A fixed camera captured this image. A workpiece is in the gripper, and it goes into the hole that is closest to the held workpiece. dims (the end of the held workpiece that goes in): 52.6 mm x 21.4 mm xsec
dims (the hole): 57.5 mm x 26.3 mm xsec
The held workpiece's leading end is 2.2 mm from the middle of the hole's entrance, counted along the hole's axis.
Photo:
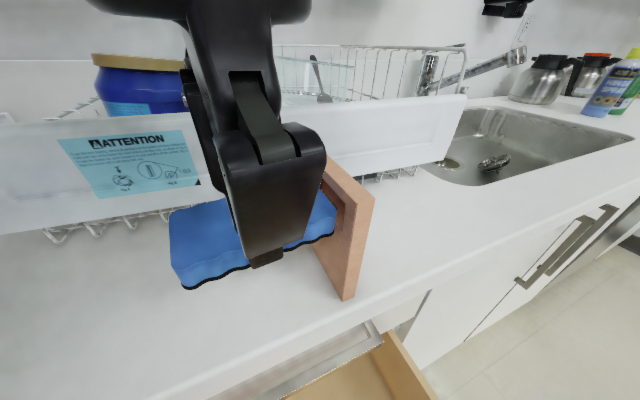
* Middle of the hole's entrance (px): (326, 197)
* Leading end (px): (322, 202)
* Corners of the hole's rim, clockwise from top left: (312, 166), (345, 203), (342, 232), (312, 192)
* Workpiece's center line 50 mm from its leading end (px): (263, 221)
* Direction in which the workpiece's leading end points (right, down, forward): [0.87, -0.27, 0.40]
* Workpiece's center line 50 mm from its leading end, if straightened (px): (261, 218)
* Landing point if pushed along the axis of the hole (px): (324, 202)

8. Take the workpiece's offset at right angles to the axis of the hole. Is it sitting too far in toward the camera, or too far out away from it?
Too far out away from it

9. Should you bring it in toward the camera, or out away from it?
In toward the camera

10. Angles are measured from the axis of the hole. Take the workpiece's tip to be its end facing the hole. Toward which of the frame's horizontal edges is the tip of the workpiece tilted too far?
Toward the top edge

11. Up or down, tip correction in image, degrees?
Down 3°

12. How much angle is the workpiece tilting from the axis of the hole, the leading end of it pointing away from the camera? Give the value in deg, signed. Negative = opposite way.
+3

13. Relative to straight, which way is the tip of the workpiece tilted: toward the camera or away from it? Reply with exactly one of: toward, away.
away

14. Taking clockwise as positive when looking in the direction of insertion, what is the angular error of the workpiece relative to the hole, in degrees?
5°
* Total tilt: 4 degrees
